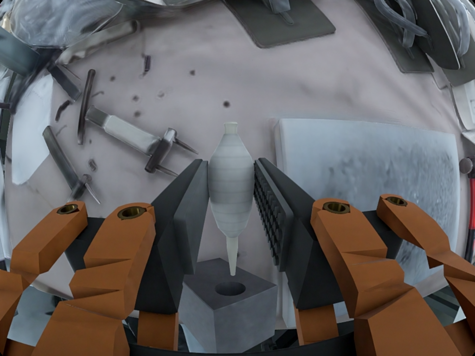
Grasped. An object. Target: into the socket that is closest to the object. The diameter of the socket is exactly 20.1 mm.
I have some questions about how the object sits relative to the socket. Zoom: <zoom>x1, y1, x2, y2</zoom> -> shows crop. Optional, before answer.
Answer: <zoom>150, 160, 330, 340</zoom>
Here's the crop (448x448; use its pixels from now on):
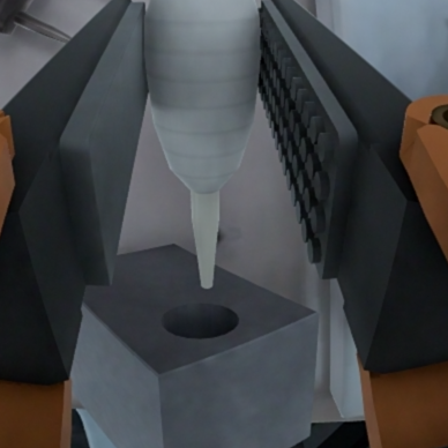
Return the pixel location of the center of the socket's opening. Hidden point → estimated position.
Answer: (200, 319)
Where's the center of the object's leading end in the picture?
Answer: (206, 285)
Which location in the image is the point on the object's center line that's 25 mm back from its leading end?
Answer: (205, 199)
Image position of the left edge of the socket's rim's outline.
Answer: (160, 319)
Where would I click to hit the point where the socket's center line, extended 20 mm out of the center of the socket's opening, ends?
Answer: (198, 250)
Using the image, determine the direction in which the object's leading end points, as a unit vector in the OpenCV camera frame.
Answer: [0.01, 0.99, 0.17]
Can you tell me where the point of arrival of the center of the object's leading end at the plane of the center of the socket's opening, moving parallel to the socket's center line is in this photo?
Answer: (207, 320)
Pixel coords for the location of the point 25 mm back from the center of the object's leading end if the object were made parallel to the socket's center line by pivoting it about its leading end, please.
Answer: (205, 191)
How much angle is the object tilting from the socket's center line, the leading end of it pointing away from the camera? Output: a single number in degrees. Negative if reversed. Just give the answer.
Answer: 12
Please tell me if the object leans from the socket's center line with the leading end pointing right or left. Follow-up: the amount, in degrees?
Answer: 0 deg
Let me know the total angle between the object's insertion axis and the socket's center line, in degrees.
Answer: 12 deg
